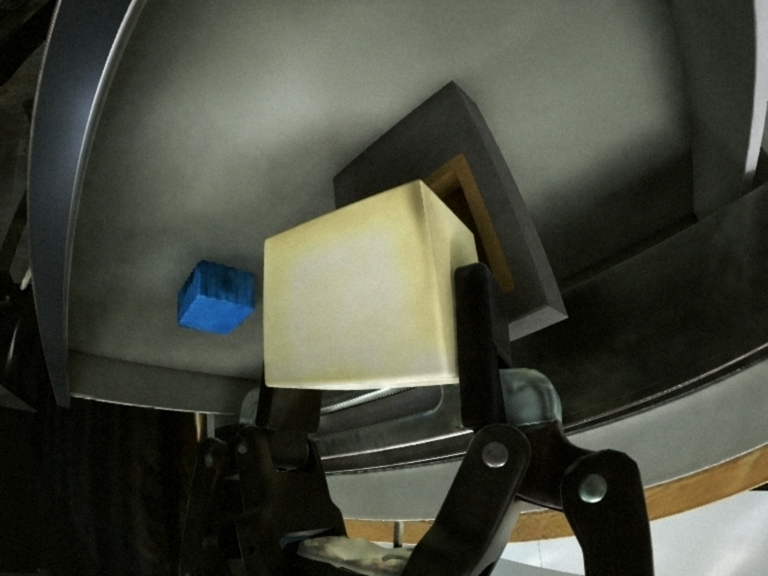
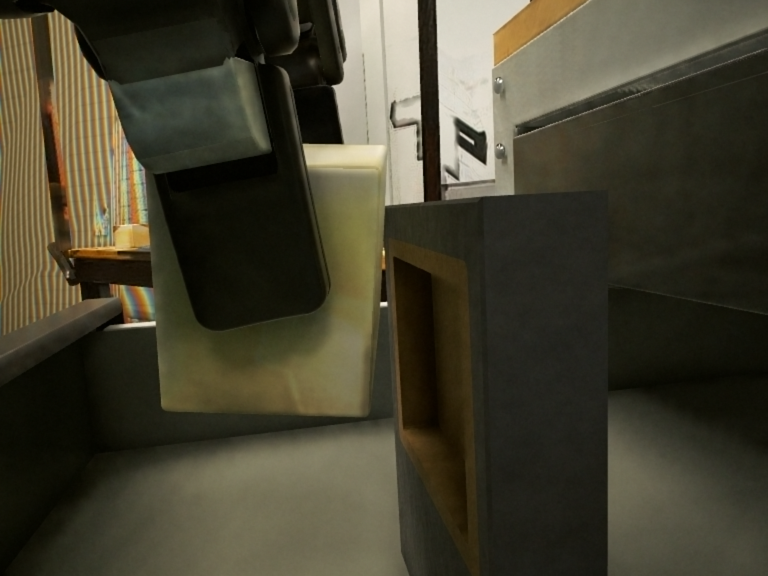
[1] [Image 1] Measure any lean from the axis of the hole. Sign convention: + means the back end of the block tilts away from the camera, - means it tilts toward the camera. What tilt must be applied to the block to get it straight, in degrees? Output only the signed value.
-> +12.7

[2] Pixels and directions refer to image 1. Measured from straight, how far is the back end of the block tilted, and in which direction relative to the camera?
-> 12.7°, toward the camera

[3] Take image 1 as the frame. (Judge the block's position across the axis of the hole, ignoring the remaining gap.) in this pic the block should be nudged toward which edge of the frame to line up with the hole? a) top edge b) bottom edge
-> a

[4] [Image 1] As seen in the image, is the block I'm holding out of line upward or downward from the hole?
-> downward

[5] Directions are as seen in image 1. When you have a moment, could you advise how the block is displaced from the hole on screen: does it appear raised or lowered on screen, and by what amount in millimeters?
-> Lowered, 20.7 mm

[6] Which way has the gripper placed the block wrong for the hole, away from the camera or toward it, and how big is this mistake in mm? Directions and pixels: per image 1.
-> Toward the camera, 16.2 mm.

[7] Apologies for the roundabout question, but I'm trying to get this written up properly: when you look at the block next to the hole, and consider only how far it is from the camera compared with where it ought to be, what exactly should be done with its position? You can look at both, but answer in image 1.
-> Move it farther from the camera

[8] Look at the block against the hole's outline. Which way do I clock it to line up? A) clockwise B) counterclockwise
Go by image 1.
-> B
